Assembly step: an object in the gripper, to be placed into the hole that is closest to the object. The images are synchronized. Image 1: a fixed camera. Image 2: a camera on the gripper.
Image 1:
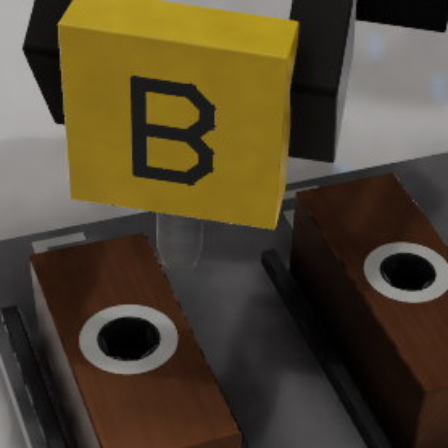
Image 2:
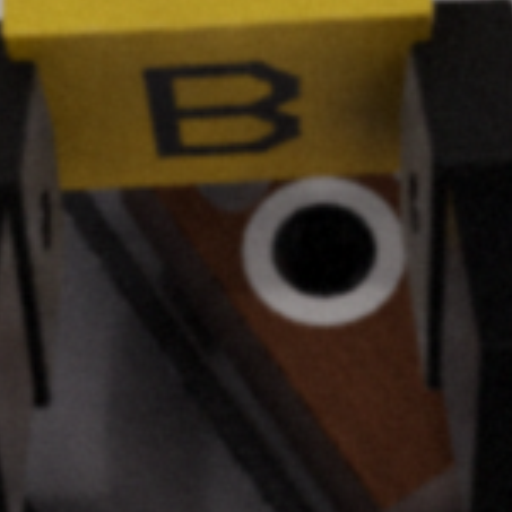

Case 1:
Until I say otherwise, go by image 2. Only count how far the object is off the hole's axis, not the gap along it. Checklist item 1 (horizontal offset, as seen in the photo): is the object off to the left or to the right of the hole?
Left
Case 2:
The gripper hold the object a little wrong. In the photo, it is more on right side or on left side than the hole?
Left side
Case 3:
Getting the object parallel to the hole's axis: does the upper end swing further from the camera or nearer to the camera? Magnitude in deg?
further, 3 degrees
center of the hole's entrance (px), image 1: (128, 338)
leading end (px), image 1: (179, 262)
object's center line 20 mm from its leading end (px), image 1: (180, 135)
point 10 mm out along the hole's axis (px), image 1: (126, 287)
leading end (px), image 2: (234, 186)
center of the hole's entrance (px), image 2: (324, 250)
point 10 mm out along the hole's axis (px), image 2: (325, 200)
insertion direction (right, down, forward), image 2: [0.03, 0.58, 0.82]
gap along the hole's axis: 15.3 mm
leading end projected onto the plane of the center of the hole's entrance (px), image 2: (240, 264)
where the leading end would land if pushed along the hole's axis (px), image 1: (179, 341)
